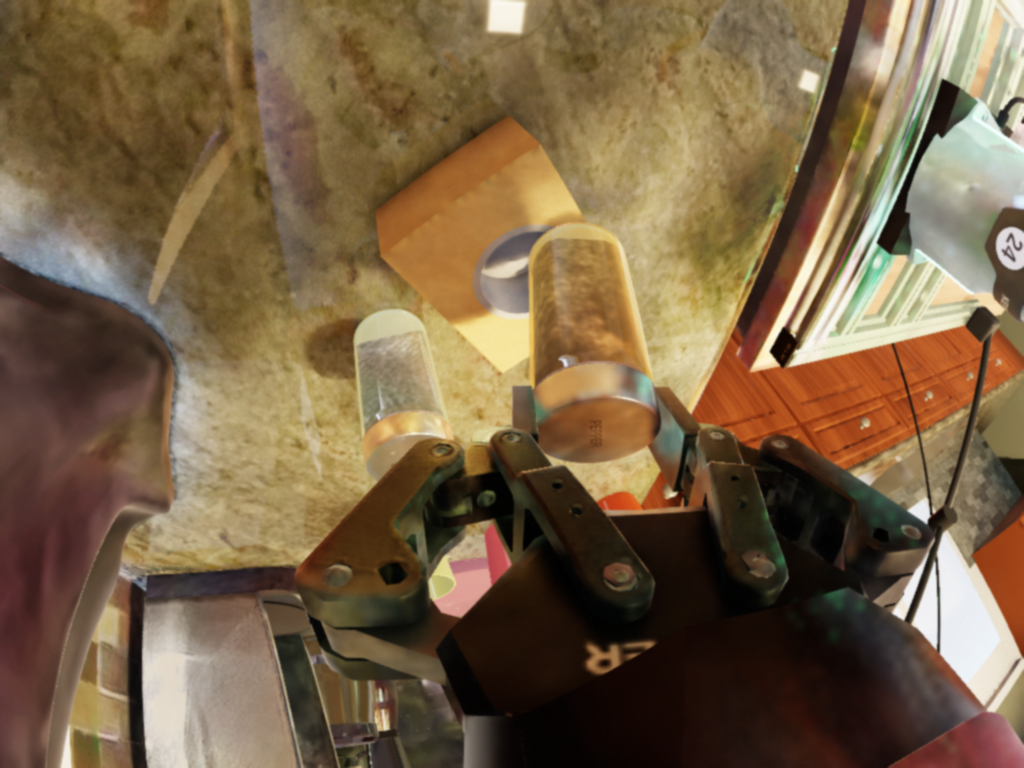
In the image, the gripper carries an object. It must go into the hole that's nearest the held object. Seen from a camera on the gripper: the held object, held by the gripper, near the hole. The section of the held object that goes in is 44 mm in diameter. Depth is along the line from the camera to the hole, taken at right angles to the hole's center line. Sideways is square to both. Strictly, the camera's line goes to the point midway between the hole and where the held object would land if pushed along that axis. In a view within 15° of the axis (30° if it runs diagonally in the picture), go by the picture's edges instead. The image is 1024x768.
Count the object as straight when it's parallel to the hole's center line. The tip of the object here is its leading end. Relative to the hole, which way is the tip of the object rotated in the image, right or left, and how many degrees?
Right, 18 degrees
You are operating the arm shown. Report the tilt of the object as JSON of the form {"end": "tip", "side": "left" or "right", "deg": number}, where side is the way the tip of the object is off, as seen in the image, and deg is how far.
{"end": "tip", "side": "right", "deg": 18}
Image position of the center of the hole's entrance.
[528, 274]
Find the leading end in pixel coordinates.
[576, 259]
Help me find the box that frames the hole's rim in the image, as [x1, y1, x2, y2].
[480, 231, 574, 313]
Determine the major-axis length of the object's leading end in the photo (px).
93
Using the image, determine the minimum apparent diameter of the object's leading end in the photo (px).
72
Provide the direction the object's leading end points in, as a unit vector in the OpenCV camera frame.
[0.02, -0.80, 0.60]
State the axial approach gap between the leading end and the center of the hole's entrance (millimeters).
7.1
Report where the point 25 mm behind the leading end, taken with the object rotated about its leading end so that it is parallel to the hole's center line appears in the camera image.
[599, 290]
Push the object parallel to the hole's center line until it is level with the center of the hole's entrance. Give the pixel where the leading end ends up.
[571, 251]
